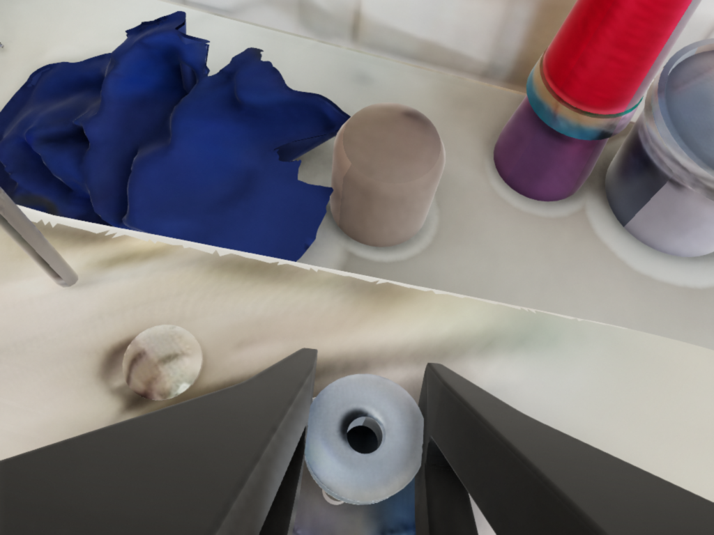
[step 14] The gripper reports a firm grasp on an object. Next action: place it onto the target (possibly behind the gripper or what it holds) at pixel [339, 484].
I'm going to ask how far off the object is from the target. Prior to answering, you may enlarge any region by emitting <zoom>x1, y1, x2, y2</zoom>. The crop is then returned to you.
<zoom>260, 345, 450, 535</zoom>
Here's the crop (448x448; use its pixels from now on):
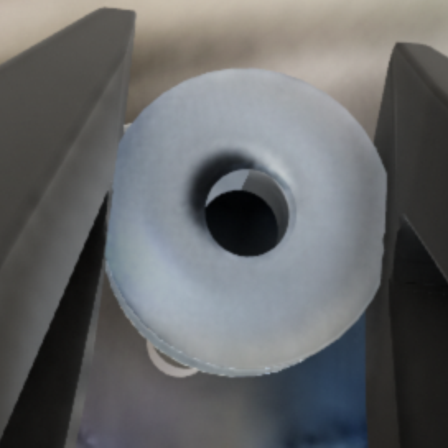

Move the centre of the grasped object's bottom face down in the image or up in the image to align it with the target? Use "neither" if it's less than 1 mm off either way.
down

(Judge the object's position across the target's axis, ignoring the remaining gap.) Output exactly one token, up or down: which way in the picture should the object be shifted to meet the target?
down

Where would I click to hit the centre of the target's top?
(186, 329)

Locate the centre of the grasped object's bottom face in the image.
(238, 230)

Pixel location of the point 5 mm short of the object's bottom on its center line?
(243, 220)

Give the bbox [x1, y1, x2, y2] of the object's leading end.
[101, 96, 372, 376]

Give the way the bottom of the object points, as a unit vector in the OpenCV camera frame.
[-0.07, 0.42, 0.90]

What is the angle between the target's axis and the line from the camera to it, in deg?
5°
